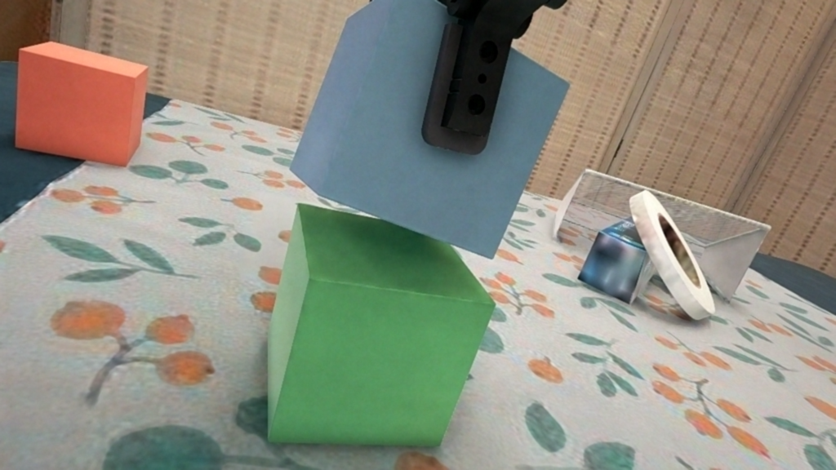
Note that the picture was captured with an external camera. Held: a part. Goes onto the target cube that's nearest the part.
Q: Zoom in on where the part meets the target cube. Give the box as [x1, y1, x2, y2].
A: [160, 10, 560, 410]
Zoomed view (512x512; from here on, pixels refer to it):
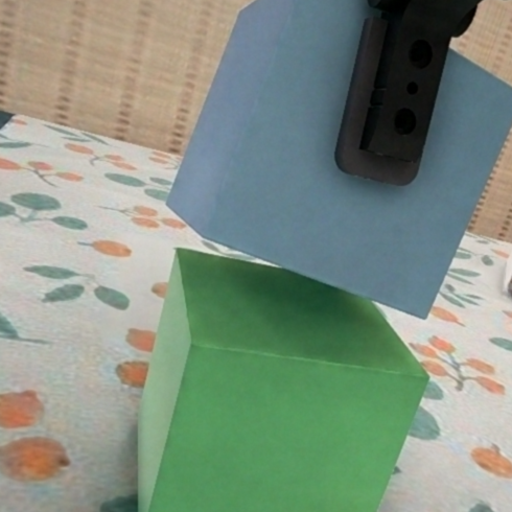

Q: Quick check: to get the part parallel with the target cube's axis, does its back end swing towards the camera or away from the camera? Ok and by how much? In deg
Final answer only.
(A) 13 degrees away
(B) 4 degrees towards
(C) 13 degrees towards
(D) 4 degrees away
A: C

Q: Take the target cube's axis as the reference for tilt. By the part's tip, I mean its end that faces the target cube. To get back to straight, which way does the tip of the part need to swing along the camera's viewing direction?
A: Away from the camera

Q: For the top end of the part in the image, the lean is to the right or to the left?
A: right

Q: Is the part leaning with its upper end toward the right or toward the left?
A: Its upper end is leaning toward the right.

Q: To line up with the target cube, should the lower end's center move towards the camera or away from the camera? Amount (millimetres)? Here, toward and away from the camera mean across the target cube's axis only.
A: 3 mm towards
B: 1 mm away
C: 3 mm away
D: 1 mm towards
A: A

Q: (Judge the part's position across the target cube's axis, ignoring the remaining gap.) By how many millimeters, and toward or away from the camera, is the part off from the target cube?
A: 3 mm away from the camera.

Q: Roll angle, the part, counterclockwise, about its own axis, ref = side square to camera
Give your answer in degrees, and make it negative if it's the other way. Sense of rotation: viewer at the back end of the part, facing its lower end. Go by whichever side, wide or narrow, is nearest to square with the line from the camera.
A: 21

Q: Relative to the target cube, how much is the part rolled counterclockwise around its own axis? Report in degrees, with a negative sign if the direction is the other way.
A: 2

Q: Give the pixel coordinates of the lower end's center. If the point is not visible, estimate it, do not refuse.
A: (285,258)

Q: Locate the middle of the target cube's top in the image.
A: (292,305)

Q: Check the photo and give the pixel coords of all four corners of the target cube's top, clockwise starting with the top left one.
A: (175,245), (358,282), (433,376), (189,341)

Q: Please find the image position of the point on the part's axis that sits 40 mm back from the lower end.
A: (333,139)

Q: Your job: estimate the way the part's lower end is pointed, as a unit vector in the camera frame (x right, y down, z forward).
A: [-0.38, 0.92, 0.09]

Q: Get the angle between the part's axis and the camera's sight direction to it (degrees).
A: 86 degrees

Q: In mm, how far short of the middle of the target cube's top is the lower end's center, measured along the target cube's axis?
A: 13 mm

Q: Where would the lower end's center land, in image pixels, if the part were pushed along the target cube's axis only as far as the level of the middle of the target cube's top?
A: (273,296)

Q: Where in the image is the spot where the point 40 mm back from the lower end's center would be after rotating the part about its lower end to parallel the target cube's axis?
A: (321,134)
